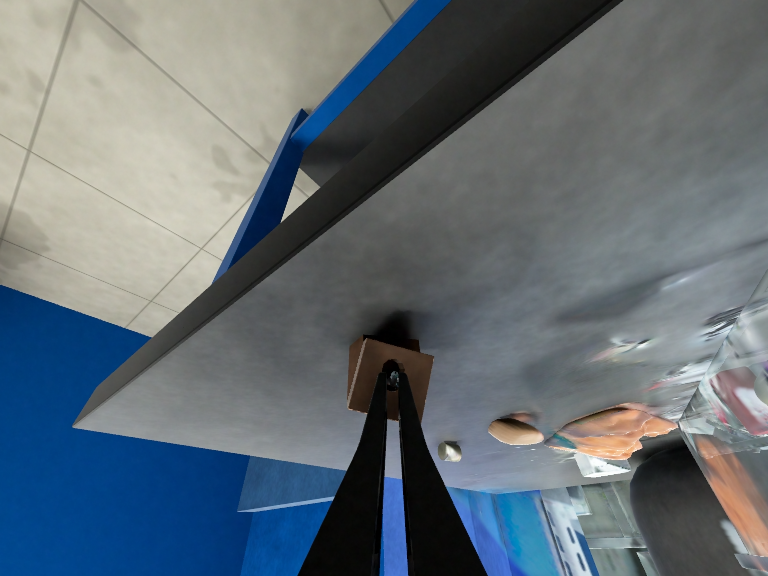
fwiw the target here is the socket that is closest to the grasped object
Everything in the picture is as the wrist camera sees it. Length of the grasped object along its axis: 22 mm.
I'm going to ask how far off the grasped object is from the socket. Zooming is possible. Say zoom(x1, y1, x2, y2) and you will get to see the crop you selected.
zoom(350, 330, 450, 430)
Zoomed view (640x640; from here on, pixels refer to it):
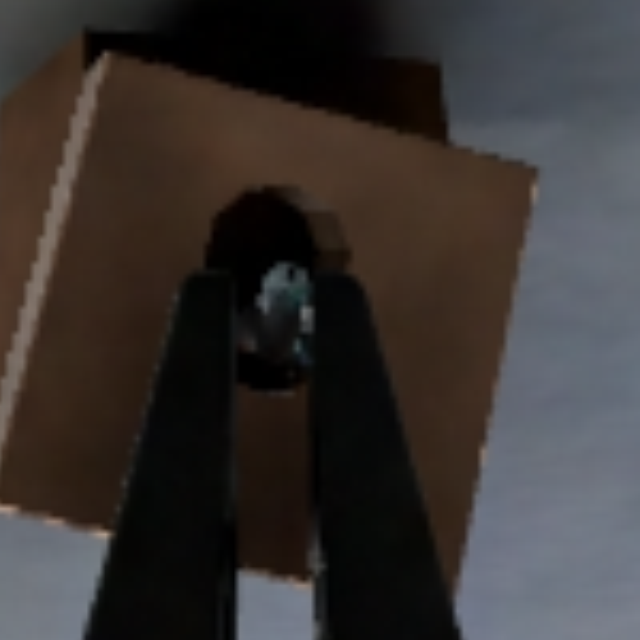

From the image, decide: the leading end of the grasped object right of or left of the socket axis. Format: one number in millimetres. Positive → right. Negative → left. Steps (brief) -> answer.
Leading end at (272, 348), socket at (278, 257)
Gap along the axis ≈ 6.6 mm
Pushed straight in, it lands at (257, 343)
Its miss has a component of 21.0 px left
Scale that way ≈ 12.93 px/mm
Offset = 21.0 / 12.93 = 1.6 mm
Answer: -1.6

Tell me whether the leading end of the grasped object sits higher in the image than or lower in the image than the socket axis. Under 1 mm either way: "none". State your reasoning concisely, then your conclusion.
Leading end at (272, 348), socket at (278, 257)
Gap along the axis ≈ 6.6 mm
Pushed straight in, it lands at (257, 343)
Its miss has a component of 85.8 px down in the image
Scale that way ≈ 13.72 px/mm
Offset = 85.8 / 13.72 = 6.3 mm
Answer: Lower

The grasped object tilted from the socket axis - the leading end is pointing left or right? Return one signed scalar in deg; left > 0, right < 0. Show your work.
Leading end at (272, 348)
20 mm back along its center line: (285, 295)
If it were straight, that would be at (327, 368)
The difference has a component of 38.4 px left
At about 15.81 px/mm, that's 38.4 / 15.81 = 2.4 mm
Its back end leans asin(2.4 / 20) = 7° that way, so its leading end points right
Answer: -7

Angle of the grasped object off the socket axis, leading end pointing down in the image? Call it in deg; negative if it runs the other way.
13

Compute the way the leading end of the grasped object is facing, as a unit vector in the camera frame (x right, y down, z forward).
[-0.02, 0.47, 0.88]

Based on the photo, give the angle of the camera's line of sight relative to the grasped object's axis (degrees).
9

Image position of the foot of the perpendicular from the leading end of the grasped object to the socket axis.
(293, 258)
